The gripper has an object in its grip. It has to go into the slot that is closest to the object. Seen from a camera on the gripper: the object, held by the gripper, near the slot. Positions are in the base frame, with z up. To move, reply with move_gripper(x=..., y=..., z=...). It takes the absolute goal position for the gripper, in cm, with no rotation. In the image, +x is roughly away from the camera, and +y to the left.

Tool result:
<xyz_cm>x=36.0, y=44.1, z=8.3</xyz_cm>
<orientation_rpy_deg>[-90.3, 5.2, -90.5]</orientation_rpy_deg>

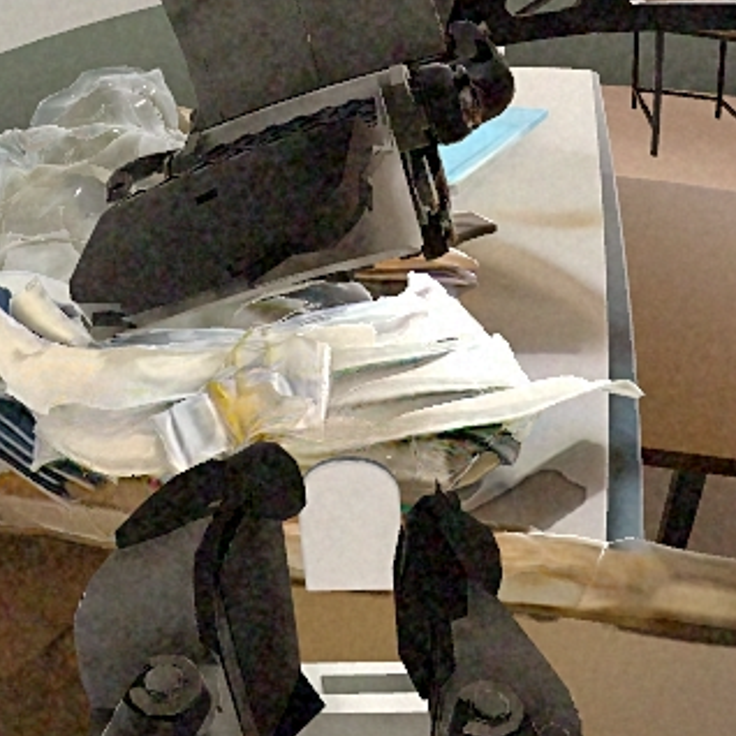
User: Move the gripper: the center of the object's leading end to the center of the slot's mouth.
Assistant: move_gripper(x=35.4, y=44.1, z=5.5)
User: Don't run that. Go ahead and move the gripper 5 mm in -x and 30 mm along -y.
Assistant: move_gripper(x=35.5, y=41.1, z=8.3)
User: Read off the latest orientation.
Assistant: [-90.3, 5.2, -90.5]
